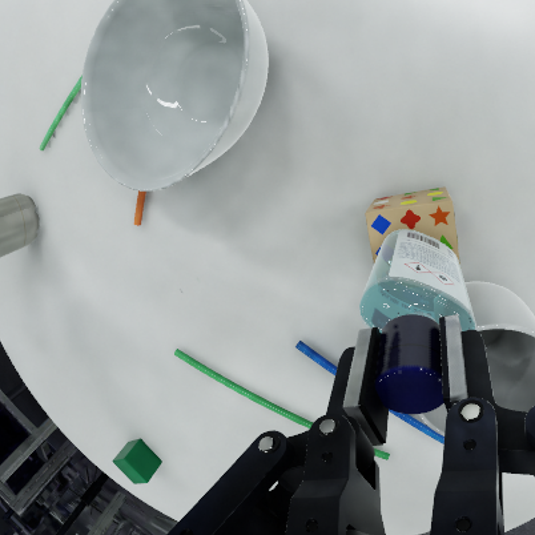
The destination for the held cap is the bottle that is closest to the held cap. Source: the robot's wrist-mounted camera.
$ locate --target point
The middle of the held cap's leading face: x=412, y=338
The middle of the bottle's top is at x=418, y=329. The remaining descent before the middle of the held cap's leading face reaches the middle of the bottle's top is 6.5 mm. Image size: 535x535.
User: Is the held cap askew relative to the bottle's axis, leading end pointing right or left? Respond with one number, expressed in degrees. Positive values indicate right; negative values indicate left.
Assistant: -1
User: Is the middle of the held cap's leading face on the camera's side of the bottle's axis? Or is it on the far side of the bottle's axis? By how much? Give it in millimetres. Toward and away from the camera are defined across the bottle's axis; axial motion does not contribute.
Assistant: 0.4 mm to the far side
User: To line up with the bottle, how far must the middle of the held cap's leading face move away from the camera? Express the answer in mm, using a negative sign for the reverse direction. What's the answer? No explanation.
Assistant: -0.4
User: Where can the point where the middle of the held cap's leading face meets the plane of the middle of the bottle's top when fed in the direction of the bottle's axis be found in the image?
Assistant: x=413, y=330
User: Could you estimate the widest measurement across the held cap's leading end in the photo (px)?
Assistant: 64
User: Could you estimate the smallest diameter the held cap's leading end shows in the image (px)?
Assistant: 47
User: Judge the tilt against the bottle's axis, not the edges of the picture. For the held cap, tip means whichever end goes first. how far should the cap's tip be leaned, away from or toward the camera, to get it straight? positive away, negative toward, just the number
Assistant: +11°
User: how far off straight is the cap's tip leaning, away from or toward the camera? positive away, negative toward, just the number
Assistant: -11°
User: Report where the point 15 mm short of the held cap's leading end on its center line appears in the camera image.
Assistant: x=412, y=367
